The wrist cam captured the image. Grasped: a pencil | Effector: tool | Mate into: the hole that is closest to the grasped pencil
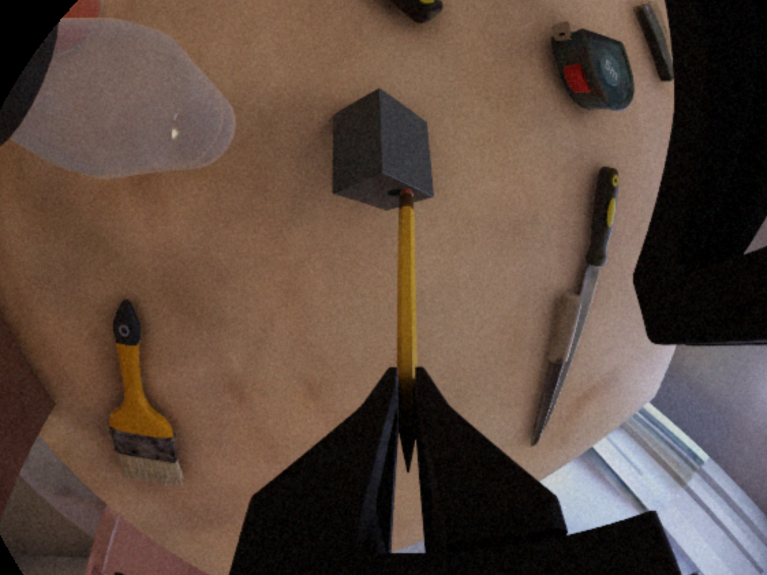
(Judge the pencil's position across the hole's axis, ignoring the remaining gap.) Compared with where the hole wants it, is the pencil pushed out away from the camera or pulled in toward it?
Pulled in
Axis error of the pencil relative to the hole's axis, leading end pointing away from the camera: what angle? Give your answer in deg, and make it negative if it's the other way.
27
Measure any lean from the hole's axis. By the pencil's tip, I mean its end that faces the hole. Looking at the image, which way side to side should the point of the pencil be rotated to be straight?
Left
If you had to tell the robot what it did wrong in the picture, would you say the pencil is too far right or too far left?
I'd say it's too far right.
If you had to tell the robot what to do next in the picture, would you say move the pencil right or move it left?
I'd say move it left.
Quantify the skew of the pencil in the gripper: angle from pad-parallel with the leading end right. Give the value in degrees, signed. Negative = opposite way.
0
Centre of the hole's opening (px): (396, 192)
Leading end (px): (406, 192)
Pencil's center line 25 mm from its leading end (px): (406, 226)
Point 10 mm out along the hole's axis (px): (397, 209)
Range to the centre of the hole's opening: 18.5 cm
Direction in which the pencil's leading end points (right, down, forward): [-0.02, -0.91, 0.42]
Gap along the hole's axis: 4.2 mm
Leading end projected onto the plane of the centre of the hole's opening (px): (405, 185)
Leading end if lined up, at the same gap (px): (396, 199)
